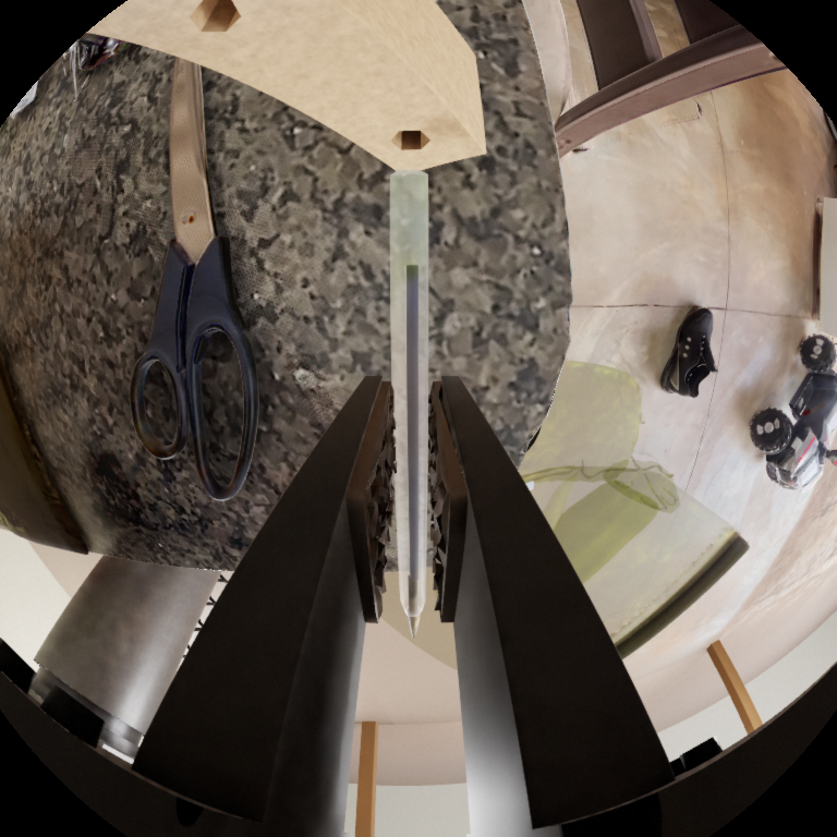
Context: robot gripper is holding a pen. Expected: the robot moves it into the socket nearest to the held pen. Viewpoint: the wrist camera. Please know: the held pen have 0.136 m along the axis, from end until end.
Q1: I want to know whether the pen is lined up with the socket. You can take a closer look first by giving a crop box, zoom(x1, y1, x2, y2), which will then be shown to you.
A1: zoom(280, 60, 520, 300)
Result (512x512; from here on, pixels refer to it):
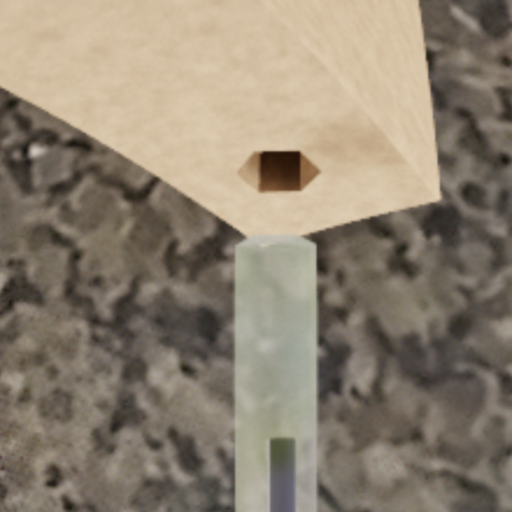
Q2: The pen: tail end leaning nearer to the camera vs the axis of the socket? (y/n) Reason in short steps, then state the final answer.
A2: If it were straight, the pen would be seen about 59° from end-on
It's seen about 70° from end-on
Its tail end leans 70 - 59 = 11° further from the camera, so its leading end points nearer to the camera
Final answer: No
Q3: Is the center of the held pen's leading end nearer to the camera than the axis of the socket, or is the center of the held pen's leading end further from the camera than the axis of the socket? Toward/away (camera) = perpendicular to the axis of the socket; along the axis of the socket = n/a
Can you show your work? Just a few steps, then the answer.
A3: Leading end at (275, 243), socket at (278, 172)
Gap along the axis ≈ 12.4 mm
Pushed straight in, it lands at (276, 152)
Its miss has a component of 19.6 px nearer to the camera
Scale that way ≈ 5.16 px/mm
Offset = 19.6 / 5.16 = 3.8 mm
Final answer: Nearer
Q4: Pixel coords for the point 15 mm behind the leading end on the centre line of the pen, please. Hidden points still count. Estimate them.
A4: (275, 383)
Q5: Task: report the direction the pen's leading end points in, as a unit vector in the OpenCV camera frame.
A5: [0.00, -0.94, -0.34]
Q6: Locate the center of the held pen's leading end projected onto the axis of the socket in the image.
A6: (277, 261)
